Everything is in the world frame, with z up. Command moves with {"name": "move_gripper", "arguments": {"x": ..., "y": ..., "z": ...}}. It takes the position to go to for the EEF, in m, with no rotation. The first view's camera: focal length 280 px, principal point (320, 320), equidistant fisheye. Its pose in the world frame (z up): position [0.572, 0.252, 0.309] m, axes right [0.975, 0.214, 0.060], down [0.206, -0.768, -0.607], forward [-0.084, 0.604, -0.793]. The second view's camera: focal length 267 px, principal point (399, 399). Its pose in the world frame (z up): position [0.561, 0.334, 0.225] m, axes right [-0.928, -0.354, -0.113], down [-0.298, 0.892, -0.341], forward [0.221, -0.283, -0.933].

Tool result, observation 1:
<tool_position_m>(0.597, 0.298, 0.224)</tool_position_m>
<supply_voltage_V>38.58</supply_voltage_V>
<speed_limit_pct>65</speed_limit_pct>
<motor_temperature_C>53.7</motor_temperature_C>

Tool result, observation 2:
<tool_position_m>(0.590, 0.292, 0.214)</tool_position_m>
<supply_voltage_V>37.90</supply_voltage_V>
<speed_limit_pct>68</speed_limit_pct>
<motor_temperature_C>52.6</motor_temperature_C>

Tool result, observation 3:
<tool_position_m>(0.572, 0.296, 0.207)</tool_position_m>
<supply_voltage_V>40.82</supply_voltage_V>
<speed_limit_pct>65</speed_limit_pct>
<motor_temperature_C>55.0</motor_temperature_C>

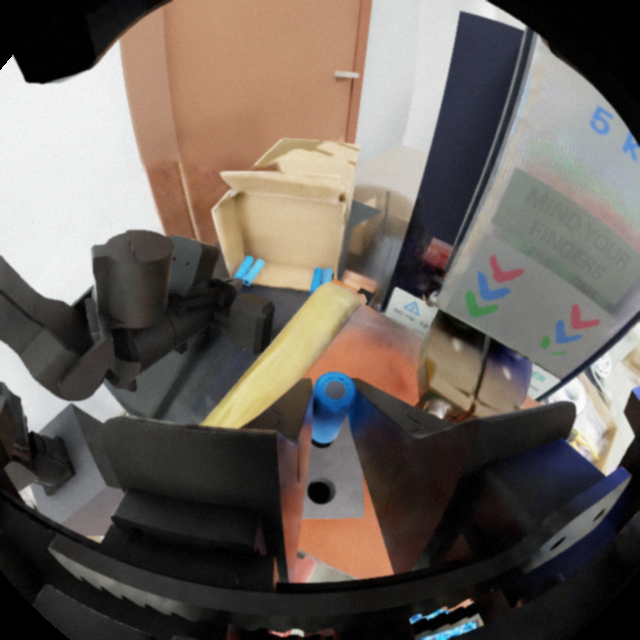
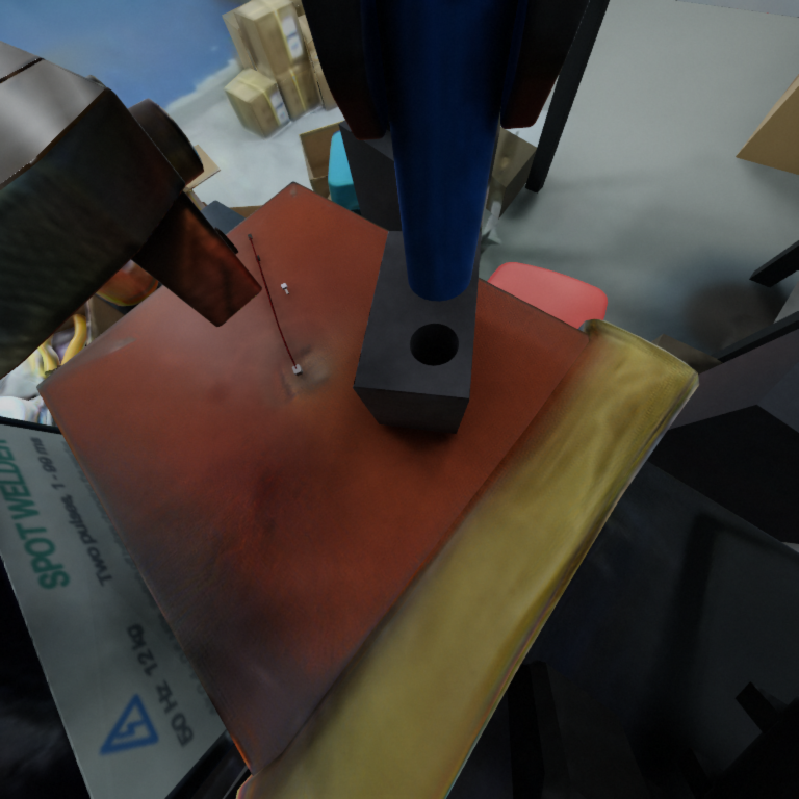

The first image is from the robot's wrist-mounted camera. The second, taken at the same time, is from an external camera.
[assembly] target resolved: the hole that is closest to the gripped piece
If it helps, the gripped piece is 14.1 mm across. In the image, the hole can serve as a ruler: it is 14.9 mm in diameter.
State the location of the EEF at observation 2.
(0.590, 0.292, 0.214)

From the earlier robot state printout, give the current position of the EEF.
(0.572, 0.296, 0.207)

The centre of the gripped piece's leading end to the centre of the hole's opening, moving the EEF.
{"name": "move_gripper", "arguments": {"x": 0.572, "y": 0.299, "z": 0.184}}

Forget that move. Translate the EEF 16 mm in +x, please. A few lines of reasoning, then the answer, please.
Now at (0.572, 0.296, 0.207)
Move by (0.016, 0.000, 0.000)
x: 0.572 + 0.016 = 0.588
y: 0.296 + 0.000 = 0.296
z: 0.207 + 0.000 = 0.207
Answer: {"name": "move_gripper", "arguments": {"x": 0.588, "y": 0.296, "z": 0.207}}
